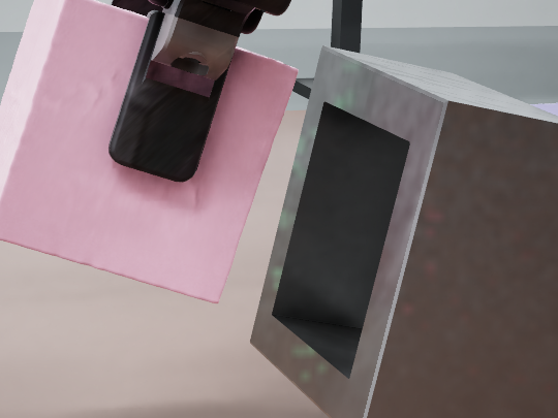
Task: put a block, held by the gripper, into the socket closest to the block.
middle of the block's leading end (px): (237, 172)
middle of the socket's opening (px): (336, 234)
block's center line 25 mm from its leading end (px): (147, 144)
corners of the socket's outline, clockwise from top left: (324, 98), (410, 142), (349, 381), (271, 314)
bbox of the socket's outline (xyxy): [271, 98, 410, 381]
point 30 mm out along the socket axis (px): (233, 216)
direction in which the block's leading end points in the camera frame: [0.92, 0.28, 0.27]

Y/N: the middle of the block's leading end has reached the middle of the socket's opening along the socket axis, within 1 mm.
no
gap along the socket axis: 32 mm
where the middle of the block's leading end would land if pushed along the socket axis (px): (348, 192)
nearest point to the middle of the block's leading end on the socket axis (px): (225, 214)

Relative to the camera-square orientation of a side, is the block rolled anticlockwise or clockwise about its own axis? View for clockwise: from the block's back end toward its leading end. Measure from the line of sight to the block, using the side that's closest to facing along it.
clockwise

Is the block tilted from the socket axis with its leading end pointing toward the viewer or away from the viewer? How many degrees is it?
6° toward

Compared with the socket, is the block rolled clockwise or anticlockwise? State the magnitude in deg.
2° anticlockwise

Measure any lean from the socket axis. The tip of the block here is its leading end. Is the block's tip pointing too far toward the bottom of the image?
Yes

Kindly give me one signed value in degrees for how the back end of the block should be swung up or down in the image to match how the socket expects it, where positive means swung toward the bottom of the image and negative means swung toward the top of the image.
+7°

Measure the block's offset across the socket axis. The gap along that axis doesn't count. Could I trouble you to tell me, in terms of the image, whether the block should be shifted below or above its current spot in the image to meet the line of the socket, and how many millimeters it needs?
Below, 12 mm

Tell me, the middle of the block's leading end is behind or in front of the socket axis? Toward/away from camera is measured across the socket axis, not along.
in front

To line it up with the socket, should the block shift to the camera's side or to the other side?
the other side
